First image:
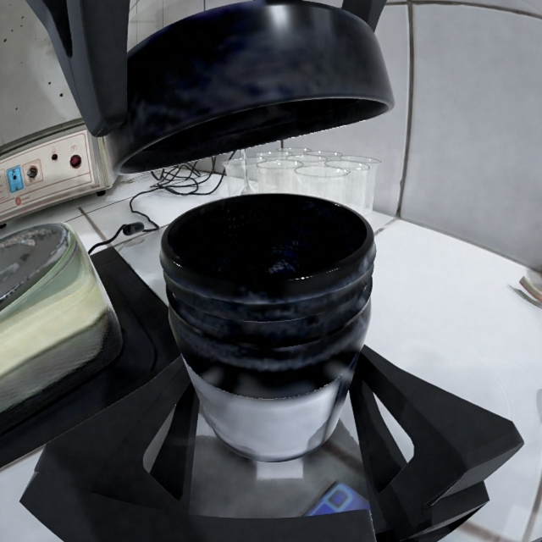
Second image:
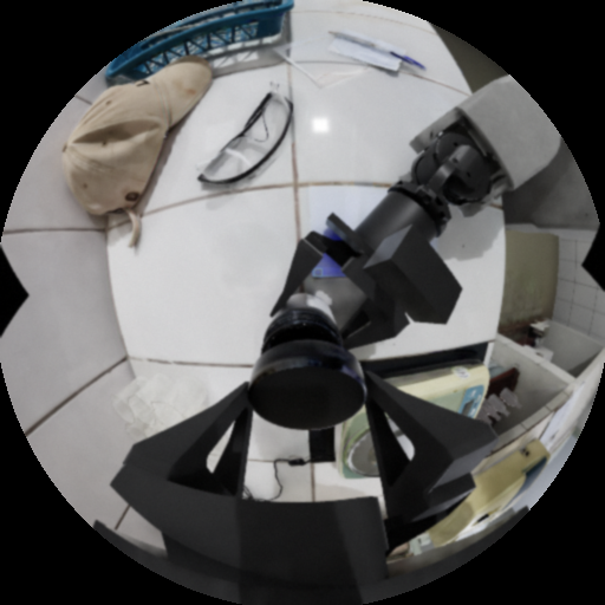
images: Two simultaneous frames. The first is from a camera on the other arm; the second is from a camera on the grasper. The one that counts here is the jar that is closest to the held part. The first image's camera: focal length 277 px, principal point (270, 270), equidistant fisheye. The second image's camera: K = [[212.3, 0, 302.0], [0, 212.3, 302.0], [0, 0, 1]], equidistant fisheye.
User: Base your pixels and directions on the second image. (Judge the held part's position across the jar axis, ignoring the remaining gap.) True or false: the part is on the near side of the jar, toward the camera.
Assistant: True
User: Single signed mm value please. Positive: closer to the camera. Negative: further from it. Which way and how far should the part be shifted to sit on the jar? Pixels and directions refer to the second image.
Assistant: -0.8
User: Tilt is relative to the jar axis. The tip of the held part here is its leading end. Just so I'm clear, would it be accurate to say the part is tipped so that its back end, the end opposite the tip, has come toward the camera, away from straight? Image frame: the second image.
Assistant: No
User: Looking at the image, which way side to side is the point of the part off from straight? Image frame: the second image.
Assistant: Left
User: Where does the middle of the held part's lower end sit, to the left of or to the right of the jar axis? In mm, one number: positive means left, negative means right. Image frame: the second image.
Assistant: -3.5
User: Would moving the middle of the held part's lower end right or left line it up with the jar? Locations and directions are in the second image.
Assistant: Left
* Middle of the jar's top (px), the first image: (266, 221)
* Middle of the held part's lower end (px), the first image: (253, 136)
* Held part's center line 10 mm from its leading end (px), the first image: (243, 97)
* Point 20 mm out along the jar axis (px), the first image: (263, 147)
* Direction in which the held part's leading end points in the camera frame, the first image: [0.22, 0.90, 0.36]
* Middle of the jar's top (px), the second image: (302, 363)
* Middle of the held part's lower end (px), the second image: (307, 381)
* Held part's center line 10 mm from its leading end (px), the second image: (307, 395)
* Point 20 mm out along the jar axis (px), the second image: (301, 379)
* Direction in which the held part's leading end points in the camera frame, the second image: [-0.01, -0.48, 0.88]
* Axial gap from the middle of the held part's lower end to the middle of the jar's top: 23.1 mm
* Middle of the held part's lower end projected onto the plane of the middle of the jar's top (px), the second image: (307, 362)
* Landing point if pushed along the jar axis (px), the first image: (257, 225)
